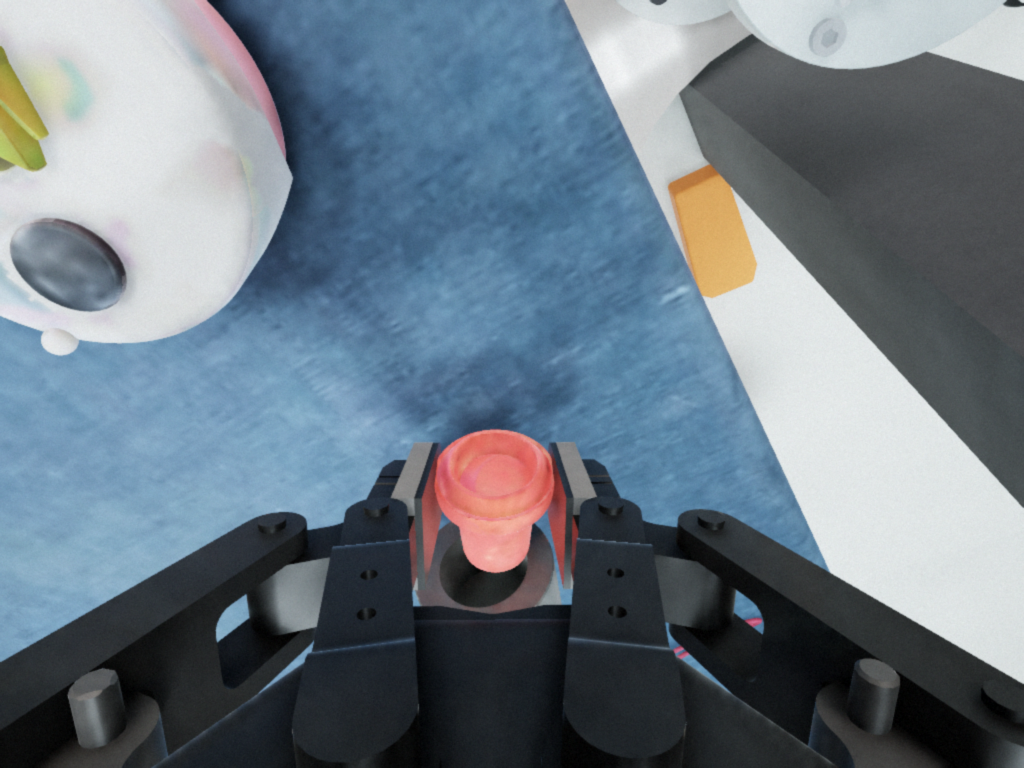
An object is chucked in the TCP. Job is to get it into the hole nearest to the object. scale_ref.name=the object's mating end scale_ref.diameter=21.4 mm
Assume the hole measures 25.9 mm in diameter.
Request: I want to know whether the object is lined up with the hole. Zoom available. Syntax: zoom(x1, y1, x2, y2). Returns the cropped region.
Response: zoom(340, 410, 590, 660)
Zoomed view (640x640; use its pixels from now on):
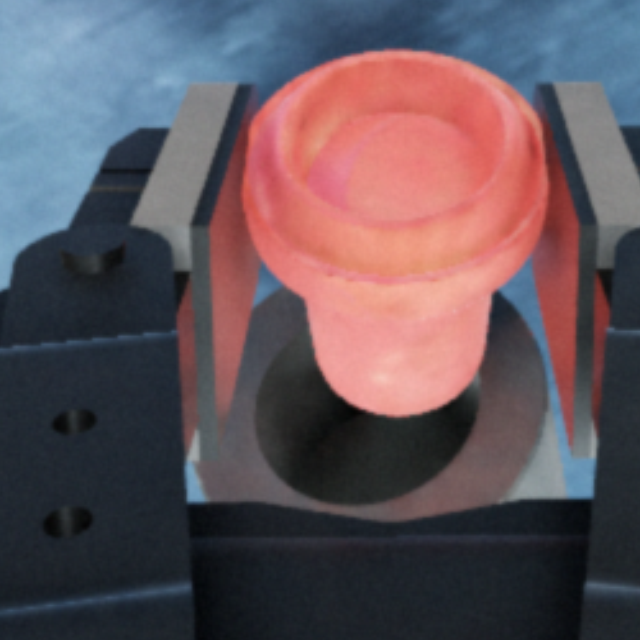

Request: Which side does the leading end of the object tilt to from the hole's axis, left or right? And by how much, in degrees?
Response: left, 8°

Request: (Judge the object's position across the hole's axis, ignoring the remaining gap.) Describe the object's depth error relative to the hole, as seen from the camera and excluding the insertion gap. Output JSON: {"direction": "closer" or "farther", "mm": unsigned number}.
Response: {"direction": "farther", "mm": 2.5}

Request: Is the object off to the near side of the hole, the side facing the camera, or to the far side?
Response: far

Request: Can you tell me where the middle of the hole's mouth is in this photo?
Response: [366, 398]

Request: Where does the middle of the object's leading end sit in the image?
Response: [400, 349]

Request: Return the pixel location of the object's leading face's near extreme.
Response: [421, 420]

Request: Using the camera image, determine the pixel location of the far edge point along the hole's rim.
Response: [341, 309]

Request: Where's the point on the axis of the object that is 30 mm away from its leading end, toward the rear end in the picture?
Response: [395, 171]

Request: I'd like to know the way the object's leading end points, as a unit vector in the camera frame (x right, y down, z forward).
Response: [0.00, 0.78, 0.63]

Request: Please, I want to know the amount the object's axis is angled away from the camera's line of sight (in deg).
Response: 35°

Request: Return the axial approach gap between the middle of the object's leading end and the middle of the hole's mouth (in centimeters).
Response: 0.32 cm

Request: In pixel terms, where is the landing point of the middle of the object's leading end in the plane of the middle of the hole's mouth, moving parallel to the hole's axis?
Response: [404, 366]

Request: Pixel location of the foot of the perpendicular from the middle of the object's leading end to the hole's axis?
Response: [361, 382]
